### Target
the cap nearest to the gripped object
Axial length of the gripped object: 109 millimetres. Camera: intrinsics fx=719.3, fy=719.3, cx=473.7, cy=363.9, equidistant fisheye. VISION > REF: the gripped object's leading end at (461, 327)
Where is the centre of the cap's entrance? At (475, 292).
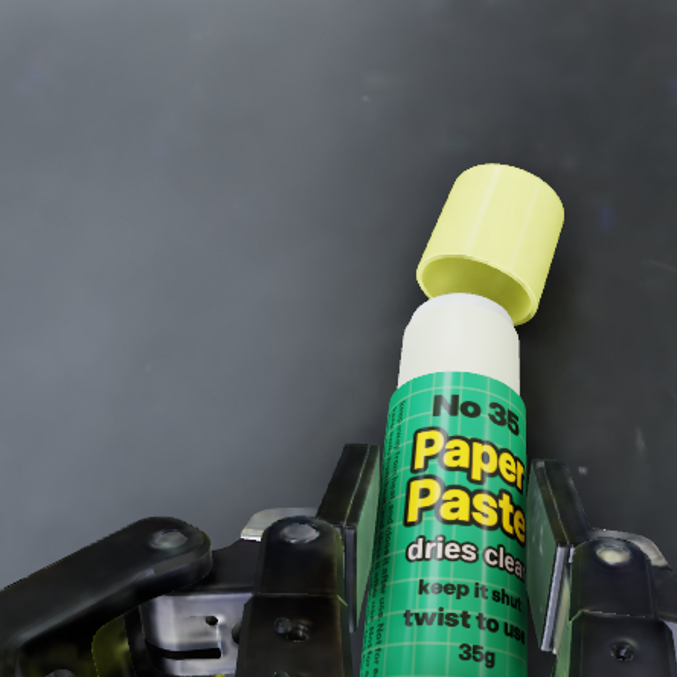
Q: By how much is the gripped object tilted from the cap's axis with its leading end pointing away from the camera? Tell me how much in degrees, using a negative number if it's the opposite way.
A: 16
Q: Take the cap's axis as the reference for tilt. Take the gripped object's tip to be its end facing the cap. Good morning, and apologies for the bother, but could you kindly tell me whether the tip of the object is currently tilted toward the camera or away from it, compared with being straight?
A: Away
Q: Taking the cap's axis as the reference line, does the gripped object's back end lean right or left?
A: right
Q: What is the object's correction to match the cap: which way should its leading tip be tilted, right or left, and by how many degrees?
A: Right, 13 degrees
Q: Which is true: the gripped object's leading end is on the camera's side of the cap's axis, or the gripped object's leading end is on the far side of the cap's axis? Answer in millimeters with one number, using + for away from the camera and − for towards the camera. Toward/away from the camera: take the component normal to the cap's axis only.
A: 3
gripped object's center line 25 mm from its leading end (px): (457, 414)
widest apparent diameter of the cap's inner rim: 114 px
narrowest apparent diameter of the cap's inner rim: 56 px
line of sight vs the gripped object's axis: 49°
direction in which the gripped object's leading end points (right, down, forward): [0.03, -0.79, 0.62]
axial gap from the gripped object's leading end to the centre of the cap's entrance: 9 mm
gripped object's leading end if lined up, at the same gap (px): (464, 322)
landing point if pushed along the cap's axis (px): (472, 297)
